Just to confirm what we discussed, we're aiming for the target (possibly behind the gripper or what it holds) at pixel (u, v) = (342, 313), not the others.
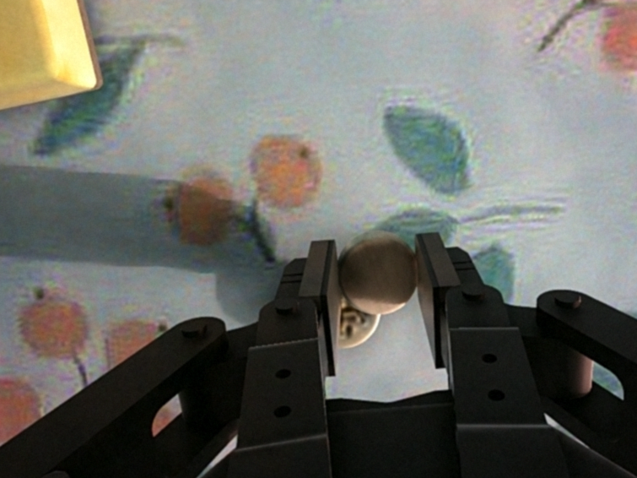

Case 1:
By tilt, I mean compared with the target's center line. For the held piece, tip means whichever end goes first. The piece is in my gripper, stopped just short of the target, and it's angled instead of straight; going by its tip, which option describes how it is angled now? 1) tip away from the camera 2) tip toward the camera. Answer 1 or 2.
2
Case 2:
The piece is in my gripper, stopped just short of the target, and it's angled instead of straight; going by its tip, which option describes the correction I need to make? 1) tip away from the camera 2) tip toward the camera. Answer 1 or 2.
1
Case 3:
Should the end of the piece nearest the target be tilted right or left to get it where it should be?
left
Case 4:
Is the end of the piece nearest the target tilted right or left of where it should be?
right
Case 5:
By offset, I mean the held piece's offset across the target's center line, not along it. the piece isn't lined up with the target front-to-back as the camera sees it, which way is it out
forward, toward the camera
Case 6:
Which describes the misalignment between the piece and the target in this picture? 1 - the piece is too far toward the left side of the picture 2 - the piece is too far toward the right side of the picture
2
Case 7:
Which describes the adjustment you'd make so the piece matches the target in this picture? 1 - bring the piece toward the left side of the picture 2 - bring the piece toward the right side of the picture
1
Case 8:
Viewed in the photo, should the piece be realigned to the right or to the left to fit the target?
Left
